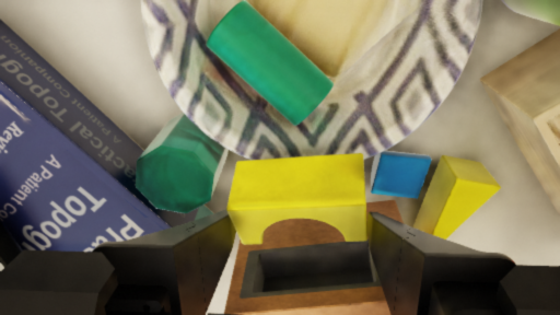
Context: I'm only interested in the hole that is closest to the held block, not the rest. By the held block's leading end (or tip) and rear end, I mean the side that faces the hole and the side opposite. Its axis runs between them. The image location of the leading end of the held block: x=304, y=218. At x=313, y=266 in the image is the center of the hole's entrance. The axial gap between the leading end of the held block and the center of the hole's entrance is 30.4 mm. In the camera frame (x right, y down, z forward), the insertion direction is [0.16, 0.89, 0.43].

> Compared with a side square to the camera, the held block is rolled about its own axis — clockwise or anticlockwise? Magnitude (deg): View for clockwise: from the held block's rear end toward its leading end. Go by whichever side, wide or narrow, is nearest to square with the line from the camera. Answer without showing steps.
Clockwise, 13°

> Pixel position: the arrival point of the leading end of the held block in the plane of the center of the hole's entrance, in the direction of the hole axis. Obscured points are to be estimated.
x=312, y=265

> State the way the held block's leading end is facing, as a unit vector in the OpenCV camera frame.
[0.18, 0.67, 0.72]

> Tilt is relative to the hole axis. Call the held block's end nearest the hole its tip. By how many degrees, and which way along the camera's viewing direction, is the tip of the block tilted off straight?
21° away from the camera

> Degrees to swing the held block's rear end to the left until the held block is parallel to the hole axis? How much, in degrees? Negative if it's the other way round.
-2

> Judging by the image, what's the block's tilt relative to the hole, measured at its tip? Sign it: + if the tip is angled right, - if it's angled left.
2°

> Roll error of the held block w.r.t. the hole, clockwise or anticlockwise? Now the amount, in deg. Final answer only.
Clockwise, 5°

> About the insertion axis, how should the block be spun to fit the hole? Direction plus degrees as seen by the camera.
CCW 5°
